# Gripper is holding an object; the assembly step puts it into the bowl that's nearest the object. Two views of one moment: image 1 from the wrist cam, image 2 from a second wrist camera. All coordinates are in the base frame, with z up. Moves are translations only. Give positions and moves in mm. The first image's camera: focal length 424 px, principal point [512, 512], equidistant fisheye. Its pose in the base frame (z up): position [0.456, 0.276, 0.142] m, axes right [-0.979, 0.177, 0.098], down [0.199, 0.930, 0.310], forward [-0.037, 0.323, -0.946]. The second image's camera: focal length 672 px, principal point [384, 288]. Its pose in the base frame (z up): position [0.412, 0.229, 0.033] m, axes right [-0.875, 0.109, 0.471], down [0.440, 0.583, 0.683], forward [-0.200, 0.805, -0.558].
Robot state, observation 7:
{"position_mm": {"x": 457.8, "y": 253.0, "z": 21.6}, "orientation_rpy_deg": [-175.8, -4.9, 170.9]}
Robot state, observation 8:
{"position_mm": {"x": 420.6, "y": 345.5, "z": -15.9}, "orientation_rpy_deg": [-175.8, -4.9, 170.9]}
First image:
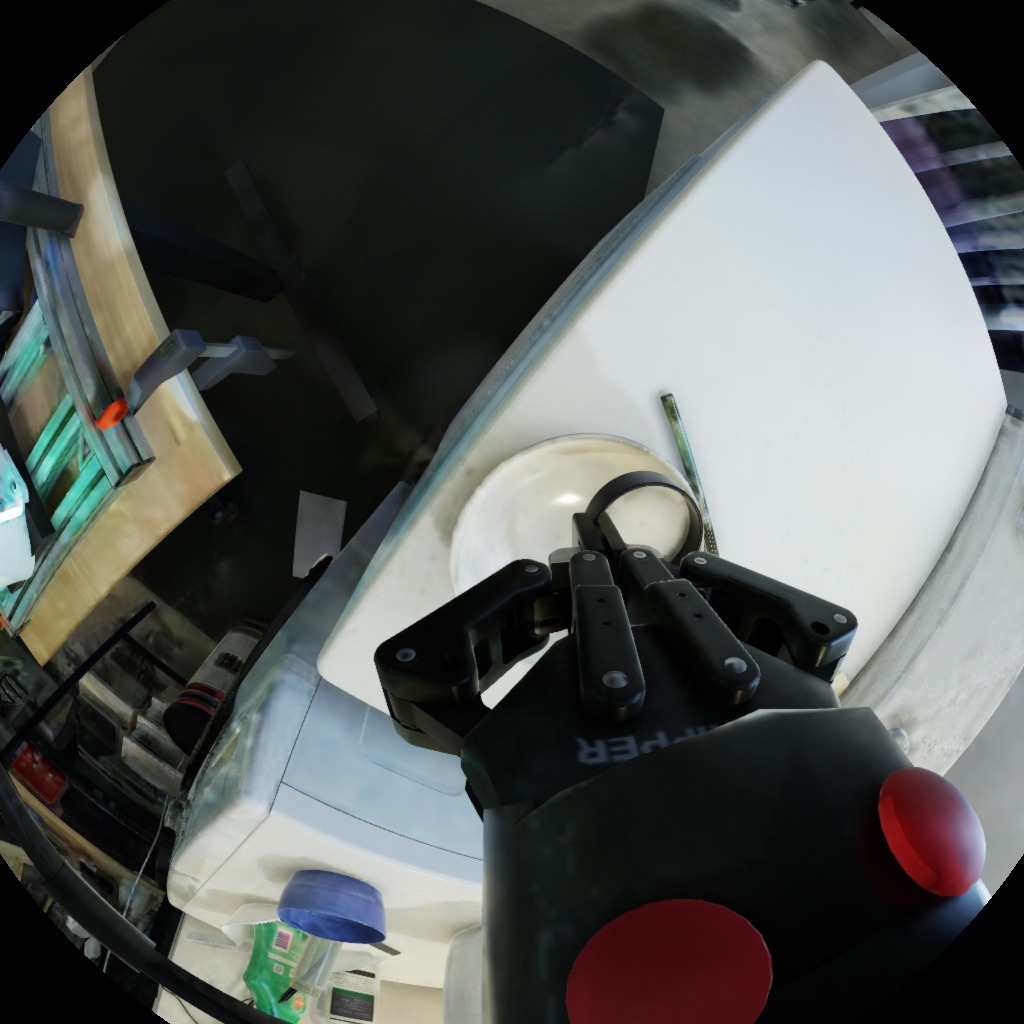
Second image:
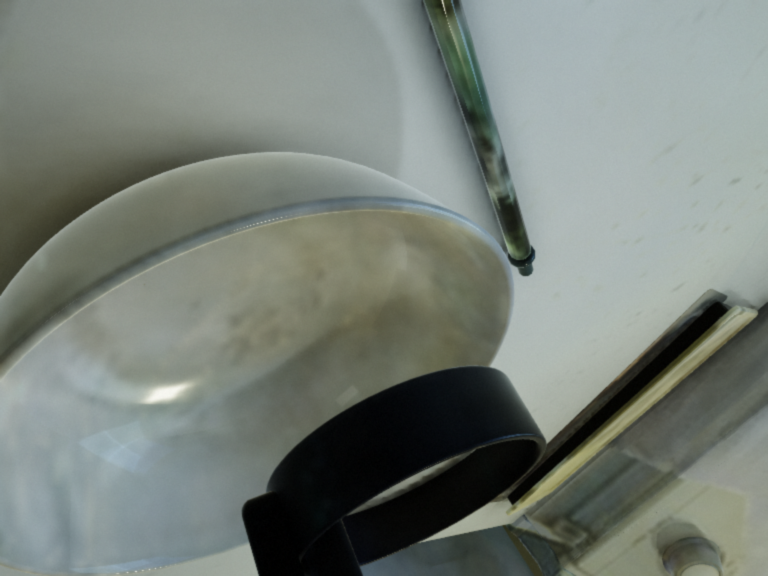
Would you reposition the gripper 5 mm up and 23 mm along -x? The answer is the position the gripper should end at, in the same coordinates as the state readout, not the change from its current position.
{"x": 397.6, "y": 345.5, "z": -10.9}

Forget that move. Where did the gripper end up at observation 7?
{"x": 457.8, "y": 253.0, "z": 21.6}

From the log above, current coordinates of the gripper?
{"x": 420.6, "y": 345.5, "z": -15.9}

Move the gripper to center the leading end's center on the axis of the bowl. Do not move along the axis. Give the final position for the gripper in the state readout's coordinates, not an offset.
{"x": 440.3, "y": 377.6, "z": -15.9}
